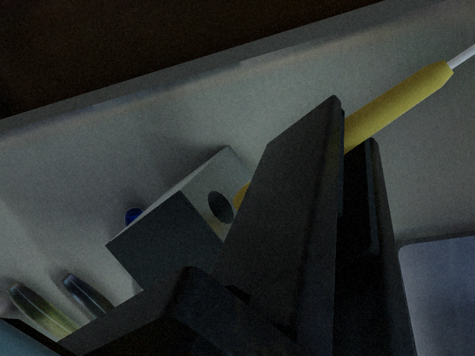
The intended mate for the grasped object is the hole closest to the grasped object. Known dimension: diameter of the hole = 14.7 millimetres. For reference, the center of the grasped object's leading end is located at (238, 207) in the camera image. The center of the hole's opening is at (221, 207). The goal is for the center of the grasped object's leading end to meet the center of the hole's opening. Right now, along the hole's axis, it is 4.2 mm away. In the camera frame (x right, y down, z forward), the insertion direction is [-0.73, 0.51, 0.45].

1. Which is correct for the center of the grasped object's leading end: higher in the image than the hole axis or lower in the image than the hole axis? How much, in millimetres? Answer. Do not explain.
Lower, 3.6 mm
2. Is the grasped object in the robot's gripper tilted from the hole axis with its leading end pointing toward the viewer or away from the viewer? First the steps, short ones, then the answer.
If it were straight, the grasped object would be seen about 61° from end-on
It's seen about 54° from end-on
Its back end leans 61 - 54 = 7° toward the viewer, so its leading end points away from the viewer
=> Away
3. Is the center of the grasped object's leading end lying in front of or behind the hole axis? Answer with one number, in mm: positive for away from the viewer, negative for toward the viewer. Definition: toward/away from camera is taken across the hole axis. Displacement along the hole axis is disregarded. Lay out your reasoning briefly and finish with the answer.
Leading end at (238, 207), hole at (221, 207)
Gap along the axis ≈ 4.2 mm
Pushed straight in, it lands at (230, 212)
Its miss has a component of 5.1 px away from the viewer
Scale that way ≈ 1.31 px/mm
Offset = 5.1 / 1.31 = 3.9 mm
=> 3.9
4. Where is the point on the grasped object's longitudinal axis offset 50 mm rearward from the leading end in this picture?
(343, 136)
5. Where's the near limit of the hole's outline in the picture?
(212, 212)
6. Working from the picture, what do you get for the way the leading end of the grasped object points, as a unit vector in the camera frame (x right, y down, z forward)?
[-0.67, 0.49, 0.55]
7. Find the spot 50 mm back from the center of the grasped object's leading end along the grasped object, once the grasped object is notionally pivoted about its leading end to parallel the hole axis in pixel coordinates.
(348, 136)
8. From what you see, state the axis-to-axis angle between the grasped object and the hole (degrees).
7°
